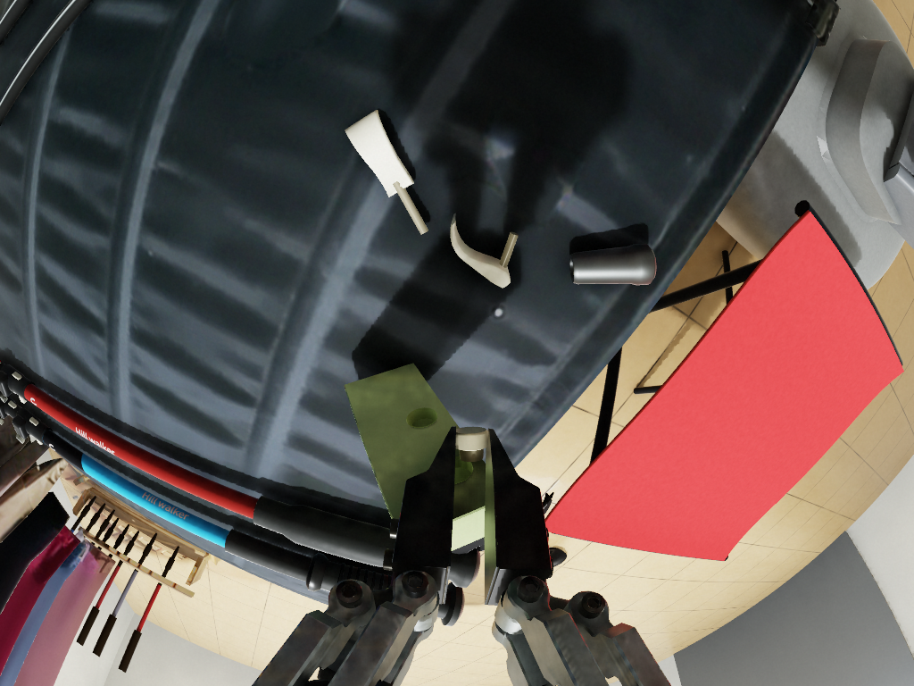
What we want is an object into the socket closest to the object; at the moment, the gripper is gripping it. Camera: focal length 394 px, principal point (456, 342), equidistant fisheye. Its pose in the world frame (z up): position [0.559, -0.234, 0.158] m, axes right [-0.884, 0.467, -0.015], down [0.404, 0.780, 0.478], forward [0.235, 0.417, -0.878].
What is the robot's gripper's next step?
Swing the object's back end 6° left and 28° closer to the camera, pivoting on its leading end. Shift the object 6.5 mm left and 1.2 mm farther from the camera. Then push it straight in.
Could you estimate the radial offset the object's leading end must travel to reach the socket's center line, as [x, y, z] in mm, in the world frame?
[6.2, -2.4, -0.5]
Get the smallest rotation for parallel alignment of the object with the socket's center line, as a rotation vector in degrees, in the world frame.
[-26, 10, 3]
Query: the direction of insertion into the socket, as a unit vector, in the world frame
[0.36, 0.93, 0.00]
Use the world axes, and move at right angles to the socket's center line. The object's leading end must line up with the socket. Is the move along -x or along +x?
+x
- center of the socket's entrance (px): (454, 469)
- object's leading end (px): (471, 458)
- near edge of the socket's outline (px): (455, 483)
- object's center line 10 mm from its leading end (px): (470, 430)
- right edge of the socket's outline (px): (473, 466)
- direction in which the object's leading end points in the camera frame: [0.04, 1.00, 0.00]
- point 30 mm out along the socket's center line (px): (442, 402)
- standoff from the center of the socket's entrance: 5.6 mm
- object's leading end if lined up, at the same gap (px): (452, 458)
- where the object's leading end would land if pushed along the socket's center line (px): (472, 469)
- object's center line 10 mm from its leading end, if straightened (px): (468, 436)
